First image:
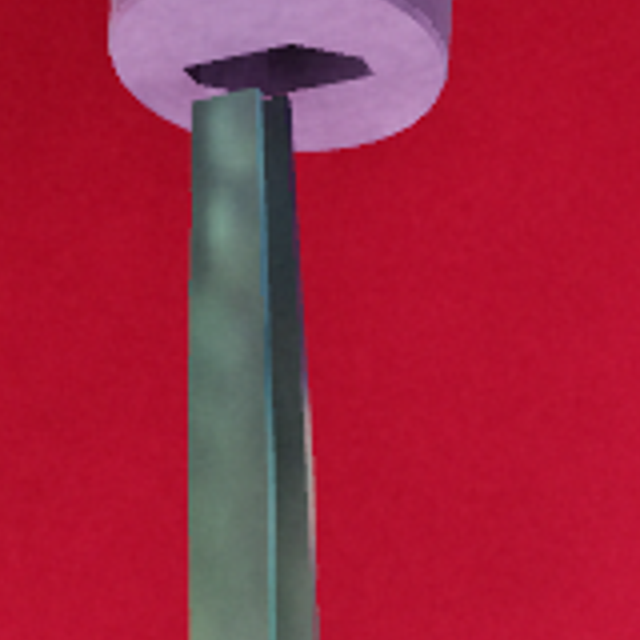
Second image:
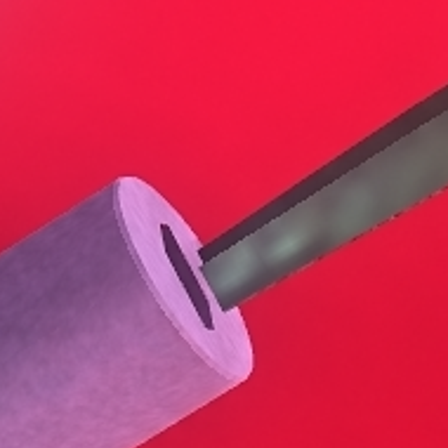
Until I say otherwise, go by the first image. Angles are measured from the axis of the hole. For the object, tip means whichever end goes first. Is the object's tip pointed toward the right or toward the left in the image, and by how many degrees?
Toward the left, 5°
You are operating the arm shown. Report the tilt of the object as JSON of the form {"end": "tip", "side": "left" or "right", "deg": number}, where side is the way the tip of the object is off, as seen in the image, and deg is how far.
{"end": "tip", "side": "left", "deg": 5}
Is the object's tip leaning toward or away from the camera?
It's leaning toward the camera.
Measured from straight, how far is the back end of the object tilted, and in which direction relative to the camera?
6°, away from the camera
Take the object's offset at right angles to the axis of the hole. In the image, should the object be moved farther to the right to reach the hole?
Yes
